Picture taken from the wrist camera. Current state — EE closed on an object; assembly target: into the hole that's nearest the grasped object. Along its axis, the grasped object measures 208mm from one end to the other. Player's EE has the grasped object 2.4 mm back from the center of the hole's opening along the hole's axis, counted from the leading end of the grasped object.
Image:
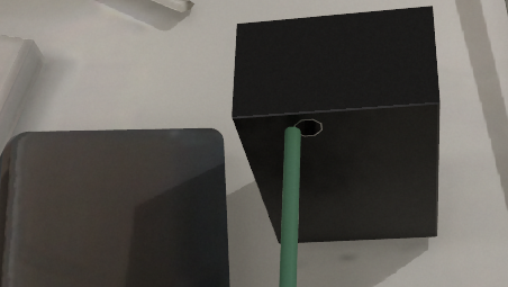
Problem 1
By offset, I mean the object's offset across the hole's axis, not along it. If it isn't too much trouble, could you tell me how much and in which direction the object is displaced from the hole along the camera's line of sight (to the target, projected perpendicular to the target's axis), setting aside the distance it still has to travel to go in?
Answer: 1.9 mm toward the camera
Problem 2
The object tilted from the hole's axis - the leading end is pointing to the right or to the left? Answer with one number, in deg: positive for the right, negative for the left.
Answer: 1
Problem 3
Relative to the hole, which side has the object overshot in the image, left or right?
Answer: Left
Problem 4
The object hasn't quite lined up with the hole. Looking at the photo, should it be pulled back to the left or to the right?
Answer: It should be pulled back to the right.
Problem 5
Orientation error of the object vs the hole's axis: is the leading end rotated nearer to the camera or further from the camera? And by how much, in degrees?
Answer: Further, 3°
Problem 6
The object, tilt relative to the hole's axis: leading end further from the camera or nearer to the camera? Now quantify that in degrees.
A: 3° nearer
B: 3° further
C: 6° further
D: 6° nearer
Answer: B
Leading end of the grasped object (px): (293, 131)
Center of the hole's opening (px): (308, 128)
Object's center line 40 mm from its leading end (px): (288, 257)
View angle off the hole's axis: 58°
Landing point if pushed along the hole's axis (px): (293, 124)
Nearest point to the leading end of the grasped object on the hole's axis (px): (308, 135)
